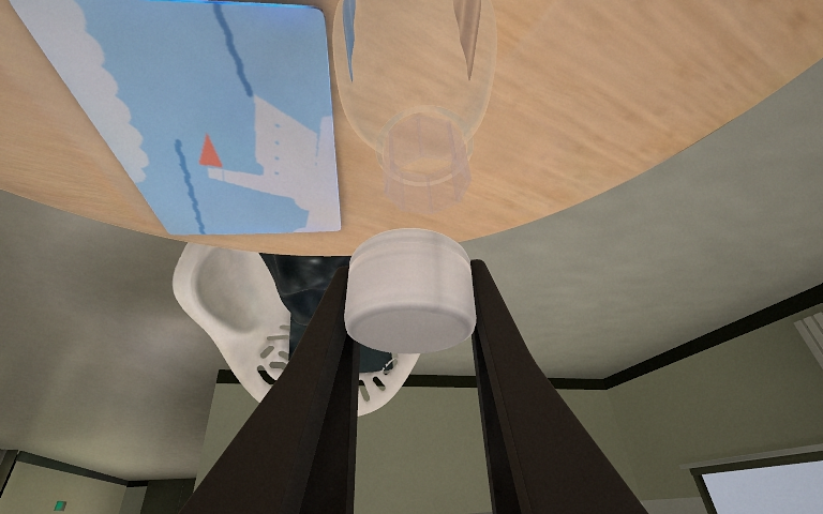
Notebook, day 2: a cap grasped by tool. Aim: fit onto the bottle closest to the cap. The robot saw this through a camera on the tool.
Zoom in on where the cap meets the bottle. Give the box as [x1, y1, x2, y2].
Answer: [240, 60, 560, 380]
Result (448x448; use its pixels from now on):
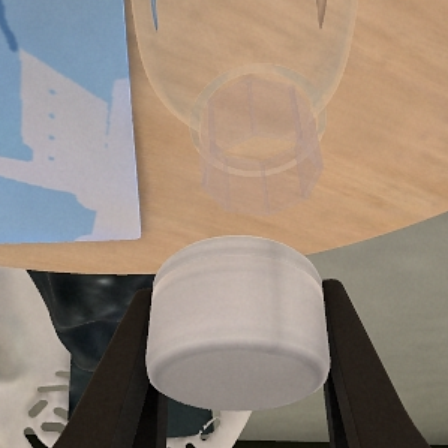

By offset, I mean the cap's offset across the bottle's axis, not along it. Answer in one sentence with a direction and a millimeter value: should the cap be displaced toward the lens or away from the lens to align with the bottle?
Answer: It should be displaced 1 mm toward the lens.

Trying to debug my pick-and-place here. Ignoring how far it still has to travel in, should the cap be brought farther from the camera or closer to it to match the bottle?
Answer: Closer

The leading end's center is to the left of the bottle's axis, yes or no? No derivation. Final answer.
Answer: Yes

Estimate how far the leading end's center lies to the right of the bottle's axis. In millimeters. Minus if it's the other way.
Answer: -7

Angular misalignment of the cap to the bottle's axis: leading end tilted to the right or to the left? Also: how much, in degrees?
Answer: 3° right
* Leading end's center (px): (237, 279)
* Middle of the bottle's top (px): (261, 177)
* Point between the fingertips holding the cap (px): (239, 298)
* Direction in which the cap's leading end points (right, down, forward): [0.00, -0.84, 0.55]
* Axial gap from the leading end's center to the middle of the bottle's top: 25 mm
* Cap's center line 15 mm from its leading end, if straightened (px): (242, 348)
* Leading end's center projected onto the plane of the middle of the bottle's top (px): (230, 183)
